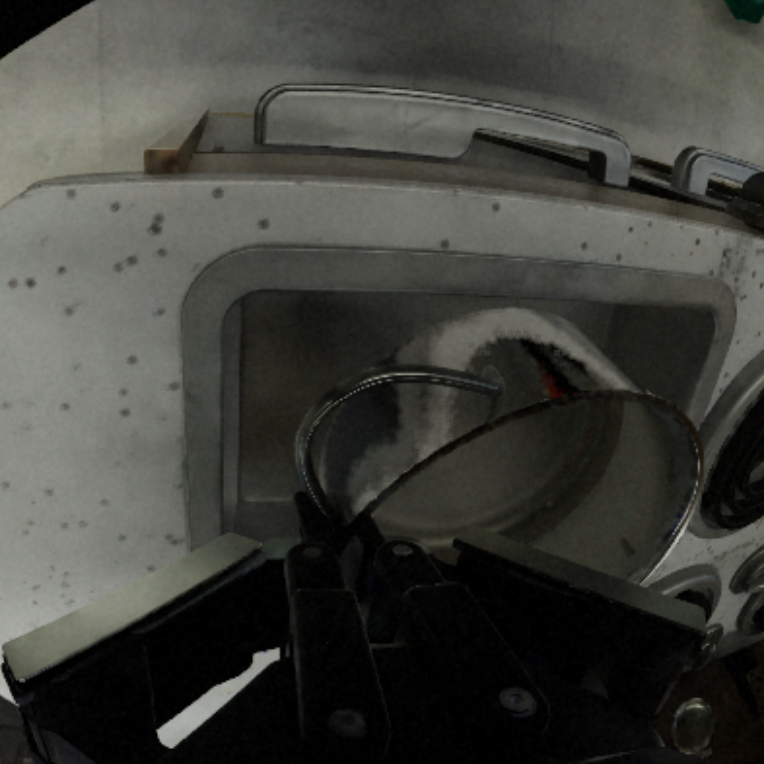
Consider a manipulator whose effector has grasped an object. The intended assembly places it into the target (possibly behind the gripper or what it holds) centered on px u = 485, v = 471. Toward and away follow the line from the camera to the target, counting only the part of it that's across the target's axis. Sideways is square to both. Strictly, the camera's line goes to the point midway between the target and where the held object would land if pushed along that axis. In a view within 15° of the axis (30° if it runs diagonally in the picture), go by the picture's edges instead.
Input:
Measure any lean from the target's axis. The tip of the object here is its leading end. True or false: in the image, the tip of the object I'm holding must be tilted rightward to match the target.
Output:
False
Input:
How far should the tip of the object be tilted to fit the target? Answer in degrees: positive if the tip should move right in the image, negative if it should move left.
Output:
-4°
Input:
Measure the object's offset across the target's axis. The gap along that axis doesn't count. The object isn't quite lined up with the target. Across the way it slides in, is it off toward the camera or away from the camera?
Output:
toward
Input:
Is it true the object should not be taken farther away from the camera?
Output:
No
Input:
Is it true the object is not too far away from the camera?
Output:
Yes
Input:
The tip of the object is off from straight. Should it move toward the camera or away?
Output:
away
